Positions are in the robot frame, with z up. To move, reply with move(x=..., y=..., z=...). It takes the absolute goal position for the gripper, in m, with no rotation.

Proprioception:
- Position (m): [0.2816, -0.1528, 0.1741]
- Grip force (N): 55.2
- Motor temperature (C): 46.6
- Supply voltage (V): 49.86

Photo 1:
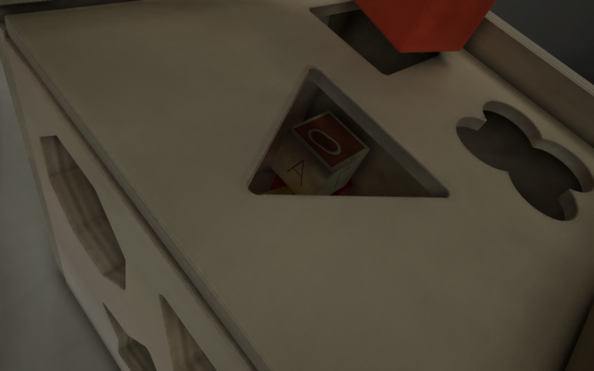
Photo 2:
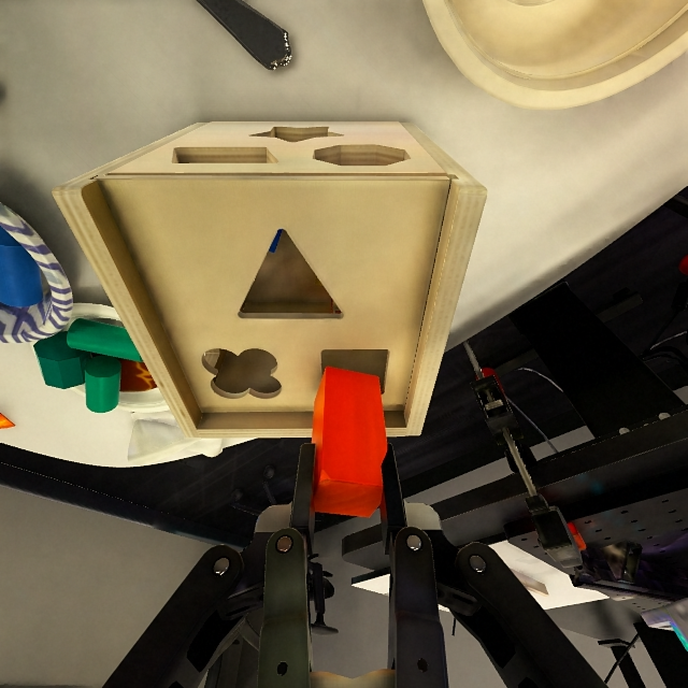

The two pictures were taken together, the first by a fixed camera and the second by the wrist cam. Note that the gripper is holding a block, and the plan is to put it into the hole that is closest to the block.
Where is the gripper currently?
[0.2816, -0.1528, 0.1741]
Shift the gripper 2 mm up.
move(x=0.2816, y=-0.1528, z=0.1761)
